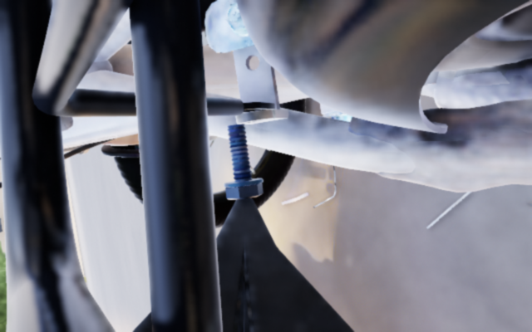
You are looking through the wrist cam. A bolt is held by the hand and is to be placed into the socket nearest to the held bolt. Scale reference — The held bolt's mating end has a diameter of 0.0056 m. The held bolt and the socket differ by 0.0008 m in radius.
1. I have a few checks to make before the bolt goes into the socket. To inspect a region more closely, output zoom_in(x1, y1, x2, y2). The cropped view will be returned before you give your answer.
zoom_in(180, 100, 290, 210)
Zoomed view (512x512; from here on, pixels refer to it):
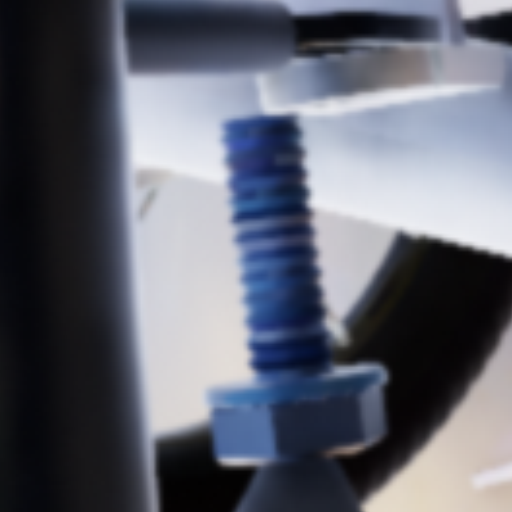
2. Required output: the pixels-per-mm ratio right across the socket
14.5
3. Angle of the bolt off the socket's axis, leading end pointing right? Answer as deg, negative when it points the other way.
0
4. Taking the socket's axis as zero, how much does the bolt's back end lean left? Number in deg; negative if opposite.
0
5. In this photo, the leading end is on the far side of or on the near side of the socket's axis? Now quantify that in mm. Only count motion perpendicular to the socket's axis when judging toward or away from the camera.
Can't tell exactly from this view: probably between 12 mm to the near side and 5 mm to the far side. I'd look again from closer, or from another side.
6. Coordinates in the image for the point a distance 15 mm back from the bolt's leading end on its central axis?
[289, 346]
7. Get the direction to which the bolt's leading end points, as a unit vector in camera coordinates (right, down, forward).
[-0.13, -0.99, -0.04]
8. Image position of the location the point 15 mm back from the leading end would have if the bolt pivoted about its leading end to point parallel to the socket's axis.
[290, 346]
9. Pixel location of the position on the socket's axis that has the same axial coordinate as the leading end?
[352, 114]
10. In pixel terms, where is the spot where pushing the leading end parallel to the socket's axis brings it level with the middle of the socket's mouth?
[256, 103]
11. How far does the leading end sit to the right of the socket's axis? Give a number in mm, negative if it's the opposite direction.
-6
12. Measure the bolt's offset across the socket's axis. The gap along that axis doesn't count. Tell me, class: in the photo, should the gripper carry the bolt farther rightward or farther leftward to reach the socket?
It should carry it farther rightward.
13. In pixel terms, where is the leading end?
[258, 118]
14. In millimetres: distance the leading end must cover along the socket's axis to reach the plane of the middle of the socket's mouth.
1 mm
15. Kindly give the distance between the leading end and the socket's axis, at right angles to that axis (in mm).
12 mm
